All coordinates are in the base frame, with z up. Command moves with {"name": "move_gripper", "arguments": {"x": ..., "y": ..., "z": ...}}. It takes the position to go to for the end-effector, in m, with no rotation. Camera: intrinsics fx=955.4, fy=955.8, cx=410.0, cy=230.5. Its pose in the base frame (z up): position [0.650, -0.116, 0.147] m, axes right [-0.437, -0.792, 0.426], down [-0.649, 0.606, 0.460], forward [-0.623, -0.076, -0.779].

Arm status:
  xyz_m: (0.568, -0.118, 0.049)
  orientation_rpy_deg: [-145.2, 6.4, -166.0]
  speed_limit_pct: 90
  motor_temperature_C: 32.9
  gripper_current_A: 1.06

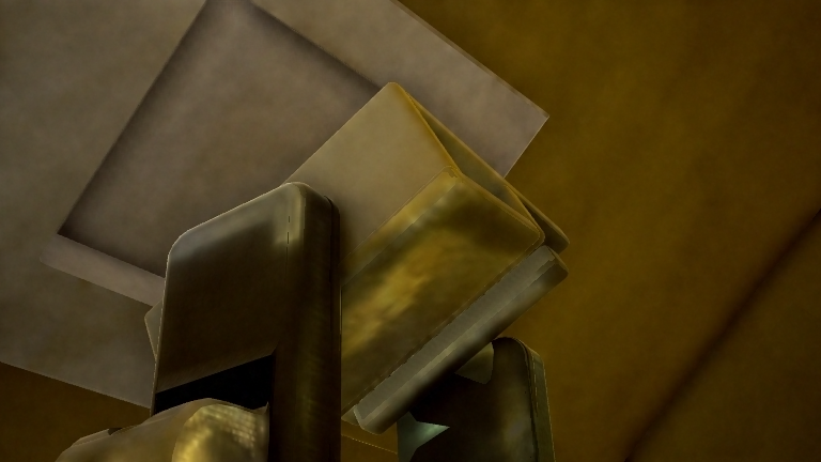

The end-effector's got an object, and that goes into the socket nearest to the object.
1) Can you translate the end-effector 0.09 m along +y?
{"name": "move_gripper", "arguments": {"x": 0.568, "y": -0.028, "z": 0.049}}

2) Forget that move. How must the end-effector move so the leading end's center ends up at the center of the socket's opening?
{"name": "move_gripper", "arguments": {"x": 0.577, "y": -0.112, "z": 0.031}}
